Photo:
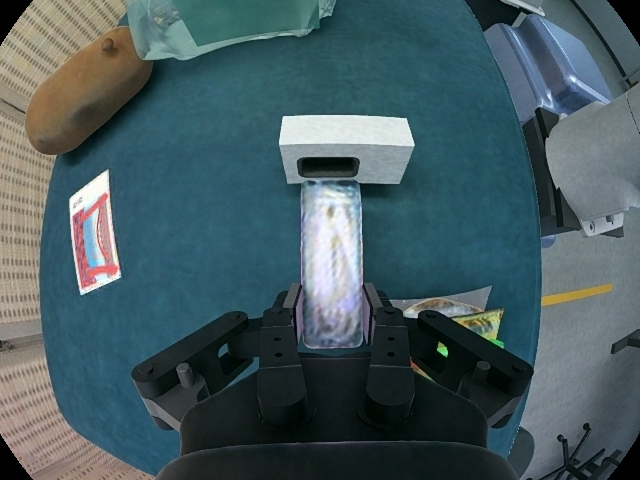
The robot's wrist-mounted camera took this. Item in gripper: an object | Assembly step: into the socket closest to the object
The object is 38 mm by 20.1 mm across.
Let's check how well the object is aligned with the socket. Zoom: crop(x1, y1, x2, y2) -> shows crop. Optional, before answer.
crop(190, 120, 460, 390)
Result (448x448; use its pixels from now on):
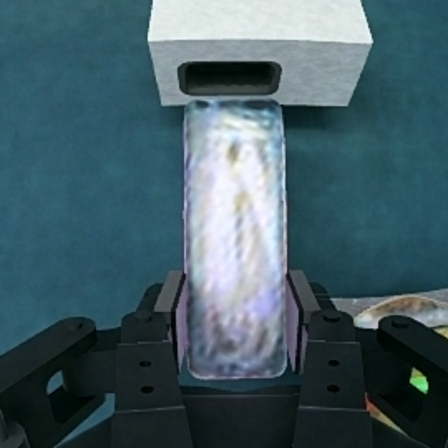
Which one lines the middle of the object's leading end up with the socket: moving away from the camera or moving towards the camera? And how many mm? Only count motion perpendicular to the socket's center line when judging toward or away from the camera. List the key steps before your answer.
Leading end at (232, 105), socket at (229, 79)
Gap along the axis ≈ 17.1 mm
Pushed straight in, it lands at (231, 72)
Its miss has a component of 6.4 px towards the camera
Scale that way ≈ 1.47 px/mm
Offset = 6.4 / 1.47 = 4.4 mm
So: Away, 4.4 mm
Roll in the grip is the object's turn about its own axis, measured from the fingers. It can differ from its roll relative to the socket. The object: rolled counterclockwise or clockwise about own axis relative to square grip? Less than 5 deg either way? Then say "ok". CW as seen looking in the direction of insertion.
ok
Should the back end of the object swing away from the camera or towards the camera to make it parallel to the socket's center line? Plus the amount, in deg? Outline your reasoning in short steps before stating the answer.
If it were straight, the object would be seen about 55° from end-on
It's seen about 65° from end-on
Its back end leans 65 - 55 = 10° away from the camera, so its leading end points towards the camera
So: Towards, 10 deg
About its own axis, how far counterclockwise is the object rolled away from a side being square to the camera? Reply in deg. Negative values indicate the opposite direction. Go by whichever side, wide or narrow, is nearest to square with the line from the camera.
0
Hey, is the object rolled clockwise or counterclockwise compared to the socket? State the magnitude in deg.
Counterclockwise, 2 deg
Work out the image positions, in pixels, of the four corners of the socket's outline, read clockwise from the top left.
(182, 63), (276, 63), (272, 93), (186, 94)
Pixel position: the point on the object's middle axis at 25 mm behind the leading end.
(233, 164)
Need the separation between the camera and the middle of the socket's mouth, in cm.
18.7 cm
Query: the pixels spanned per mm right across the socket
2.3
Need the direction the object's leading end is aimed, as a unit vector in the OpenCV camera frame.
[-0.01, -0.98, 0.22]
